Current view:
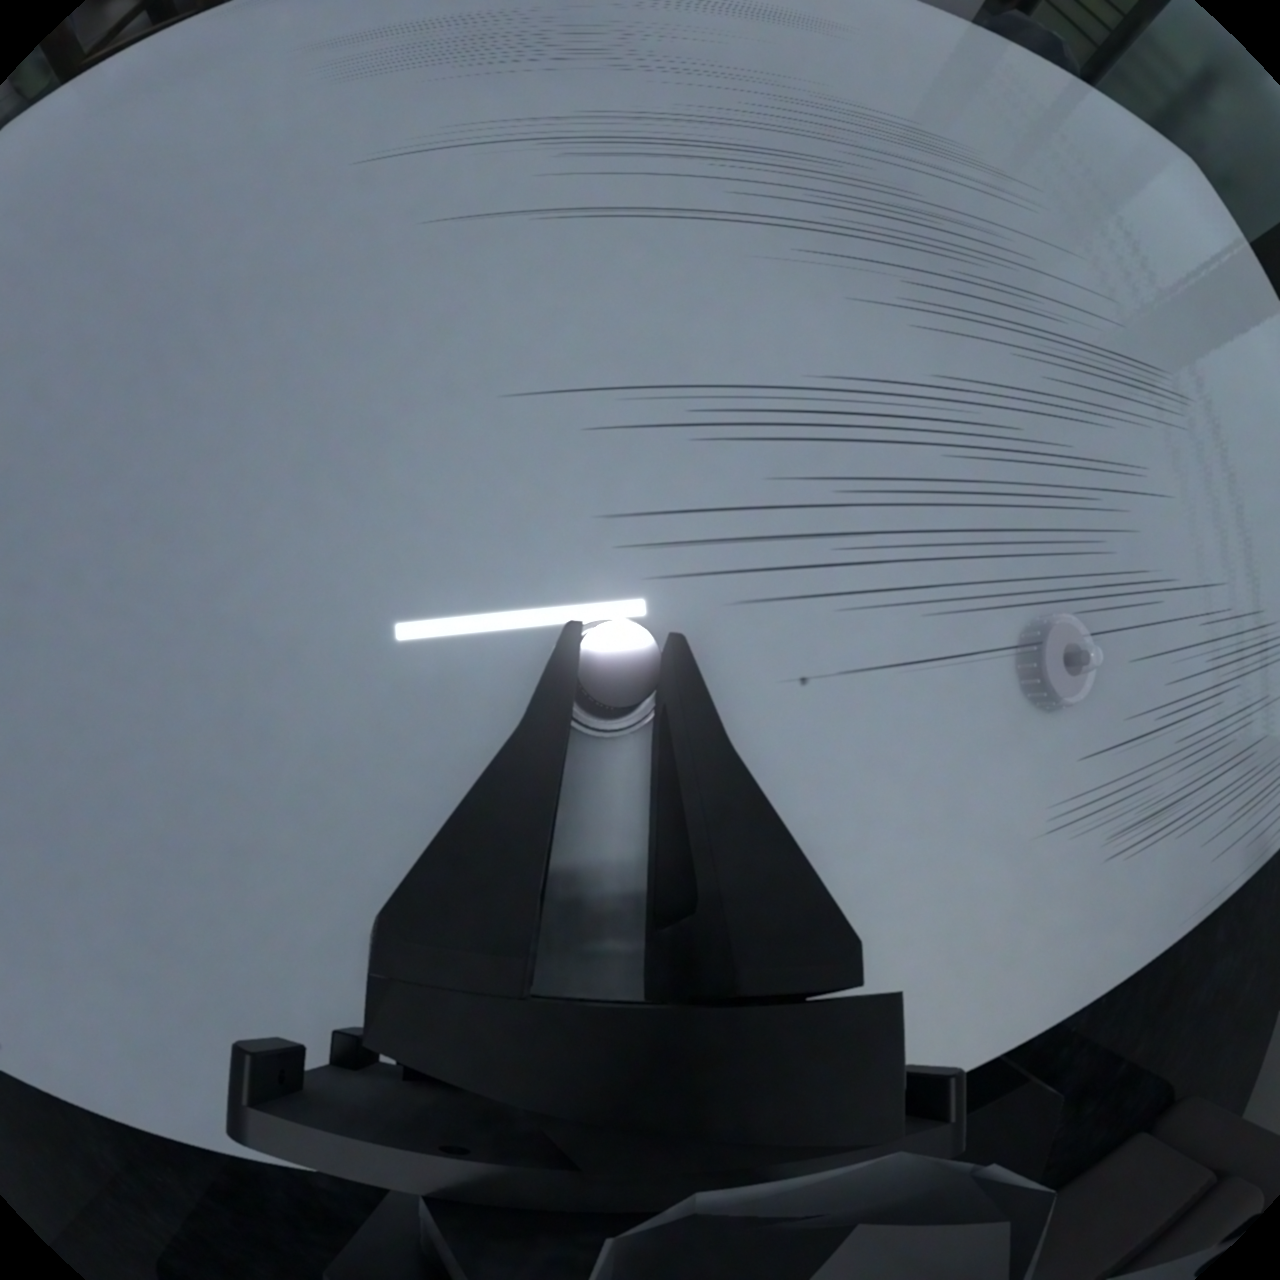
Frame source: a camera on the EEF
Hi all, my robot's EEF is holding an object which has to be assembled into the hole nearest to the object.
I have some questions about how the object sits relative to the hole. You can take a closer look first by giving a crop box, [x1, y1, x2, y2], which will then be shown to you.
[520, 590, 720, 790]
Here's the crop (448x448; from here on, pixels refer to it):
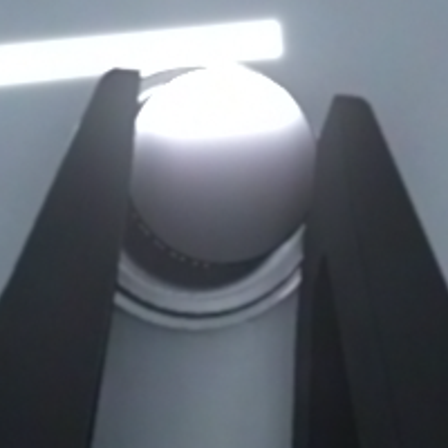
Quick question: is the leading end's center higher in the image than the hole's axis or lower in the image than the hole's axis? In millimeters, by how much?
Higher, 2 mm
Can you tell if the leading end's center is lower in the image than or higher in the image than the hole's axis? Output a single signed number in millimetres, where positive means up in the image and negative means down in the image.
+2
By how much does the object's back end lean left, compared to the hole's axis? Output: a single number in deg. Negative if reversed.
0
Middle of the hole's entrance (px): (200, 189)
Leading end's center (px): (219, 168)
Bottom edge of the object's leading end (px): (219, 266)
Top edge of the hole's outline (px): (200, 81)
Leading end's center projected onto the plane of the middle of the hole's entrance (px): (217, 170)
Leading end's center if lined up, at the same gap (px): (202, 187)
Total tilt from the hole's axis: 1°
